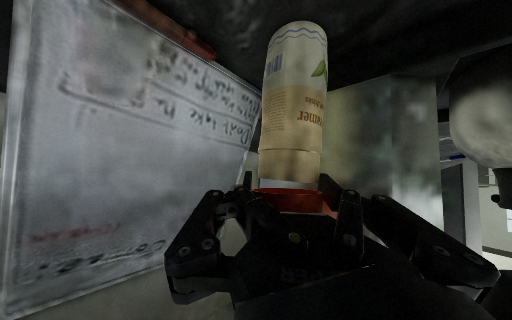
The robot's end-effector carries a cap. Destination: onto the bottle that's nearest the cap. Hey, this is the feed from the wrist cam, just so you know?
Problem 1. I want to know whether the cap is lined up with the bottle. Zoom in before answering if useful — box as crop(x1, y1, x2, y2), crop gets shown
crop(210, 140, 350, 280)
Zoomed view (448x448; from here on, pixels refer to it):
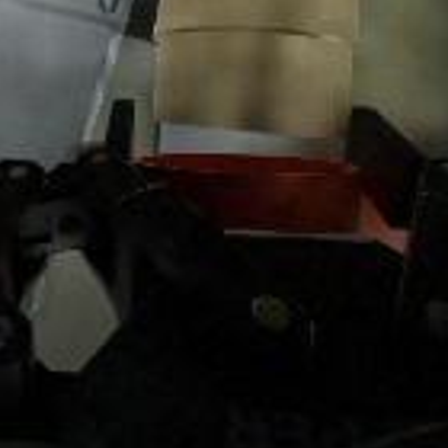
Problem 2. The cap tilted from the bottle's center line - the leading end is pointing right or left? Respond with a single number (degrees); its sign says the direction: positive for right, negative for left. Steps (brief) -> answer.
Leading end at (241, 161)
20 mm back along its center line: (241, 222)
If it were straight, that would be at (237, 222)
The difference has a component of 3.9 px right
At about 3.09 px/mm, that's 3.9 / 3.09 = 1.3 mm
Its back end leans asin(1.3 / 20) = 4° that way, so its leading end points left
Answer: -4
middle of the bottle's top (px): (244, 128)
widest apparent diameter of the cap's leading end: 231 px
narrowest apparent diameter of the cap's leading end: 20 px
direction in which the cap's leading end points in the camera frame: [0.02, -0.99, 0.11]
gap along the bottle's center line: 10.6 mm
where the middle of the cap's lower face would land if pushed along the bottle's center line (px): (243, 129)
